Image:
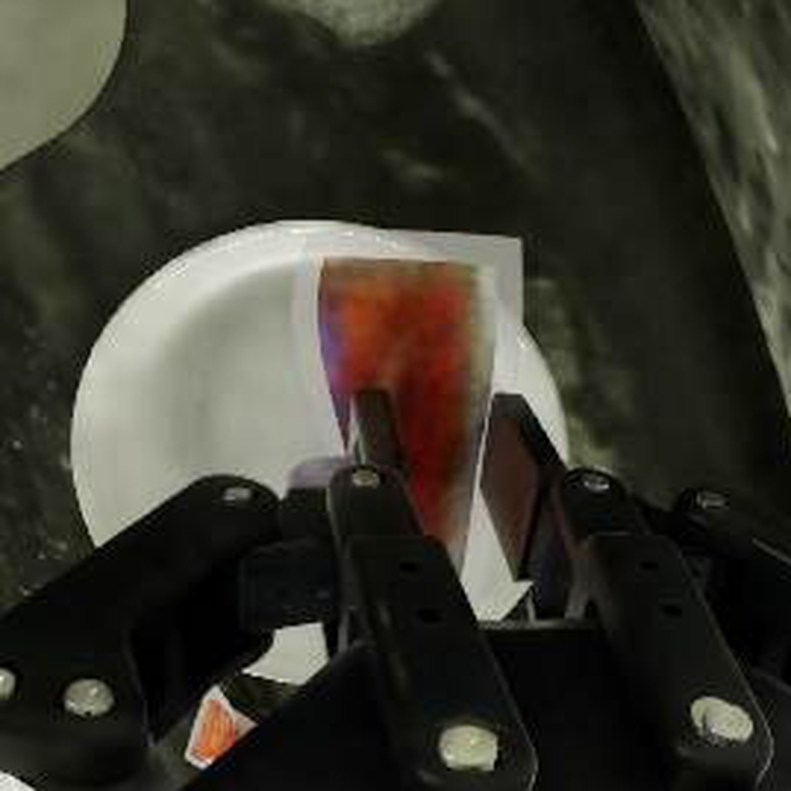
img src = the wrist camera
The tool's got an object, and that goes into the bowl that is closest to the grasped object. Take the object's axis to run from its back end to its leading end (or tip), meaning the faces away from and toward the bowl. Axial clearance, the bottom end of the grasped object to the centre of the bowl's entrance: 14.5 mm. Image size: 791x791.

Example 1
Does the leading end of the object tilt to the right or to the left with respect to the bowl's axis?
left

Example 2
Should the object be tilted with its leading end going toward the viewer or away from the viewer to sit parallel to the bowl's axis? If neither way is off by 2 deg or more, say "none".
toward

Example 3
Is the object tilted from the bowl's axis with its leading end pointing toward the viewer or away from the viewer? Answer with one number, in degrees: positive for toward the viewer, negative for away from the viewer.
-6

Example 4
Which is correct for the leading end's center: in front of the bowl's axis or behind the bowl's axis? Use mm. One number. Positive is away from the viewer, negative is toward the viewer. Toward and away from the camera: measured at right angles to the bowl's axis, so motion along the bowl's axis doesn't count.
-14.5

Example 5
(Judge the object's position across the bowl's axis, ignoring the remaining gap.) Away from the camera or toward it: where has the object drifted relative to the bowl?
Toward it

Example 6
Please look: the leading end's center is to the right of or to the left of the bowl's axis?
right

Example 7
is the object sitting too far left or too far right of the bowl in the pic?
too far right
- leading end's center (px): (388, 455)
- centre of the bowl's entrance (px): (312, 479)
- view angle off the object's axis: 17 deg
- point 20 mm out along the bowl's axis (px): (302, 516)
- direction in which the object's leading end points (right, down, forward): [-0.03, -0.12, 0.99]
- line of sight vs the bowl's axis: 23 deg
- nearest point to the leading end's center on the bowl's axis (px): (305, 505)
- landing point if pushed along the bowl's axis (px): (389, 432)
